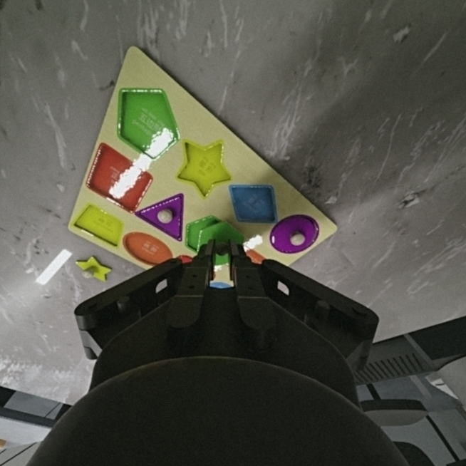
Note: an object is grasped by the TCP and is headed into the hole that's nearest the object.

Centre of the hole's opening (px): (209, 238)
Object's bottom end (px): (220, 243)
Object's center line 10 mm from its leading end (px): (220, 248)
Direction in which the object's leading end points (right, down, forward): [0.04, -0.29, 0.96]
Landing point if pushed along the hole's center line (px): (220, 238)
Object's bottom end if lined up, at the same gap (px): (208, 243)

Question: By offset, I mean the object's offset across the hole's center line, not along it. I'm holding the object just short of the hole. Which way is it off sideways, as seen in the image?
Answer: Right.

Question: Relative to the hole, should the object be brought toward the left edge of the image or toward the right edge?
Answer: It should be brought toward the left edge.

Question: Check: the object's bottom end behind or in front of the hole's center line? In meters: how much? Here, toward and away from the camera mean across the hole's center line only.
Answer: In front, 0.001 m

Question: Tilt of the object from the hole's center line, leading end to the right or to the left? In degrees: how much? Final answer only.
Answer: Right, 1 deg

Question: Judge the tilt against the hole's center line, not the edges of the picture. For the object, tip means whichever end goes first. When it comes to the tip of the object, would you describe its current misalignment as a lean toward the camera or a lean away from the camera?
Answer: Away

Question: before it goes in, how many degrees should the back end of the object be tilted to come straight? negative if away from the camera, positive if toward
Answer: -13°
